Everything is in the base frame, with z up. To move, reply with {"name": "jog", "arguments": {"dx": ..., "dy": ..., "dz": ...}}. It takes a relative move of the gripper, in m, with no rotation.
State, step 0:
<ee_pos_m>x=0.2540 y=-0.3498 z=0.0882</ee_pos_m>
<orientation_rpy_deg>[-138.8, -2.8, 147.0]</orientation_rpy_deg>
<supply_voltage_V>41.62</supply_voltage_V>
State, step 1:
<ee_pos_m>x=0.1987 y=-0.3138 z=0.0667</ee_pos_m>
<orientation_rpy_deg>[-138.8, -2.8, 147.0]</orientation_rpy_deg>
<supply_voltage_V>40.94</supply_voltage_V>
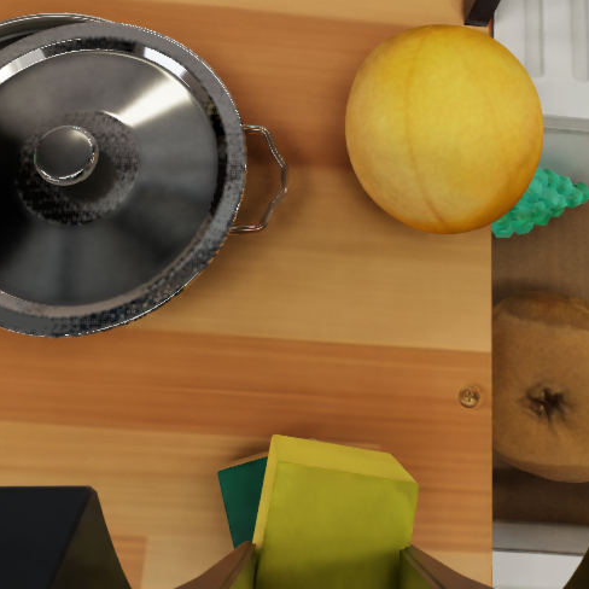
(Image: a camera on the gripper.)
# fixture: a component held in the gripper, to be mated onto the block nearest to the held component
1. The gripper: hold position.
{"name": "jog", "arguments": {"dx": 0.0000, "dy": 0.0000, "dz": 0.0000}}
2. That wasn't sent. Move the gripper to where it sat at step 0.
{"name": "jog", "arguments": {"dx": 0.0553, "dy": -0.0360, "dz": 0.0215}}
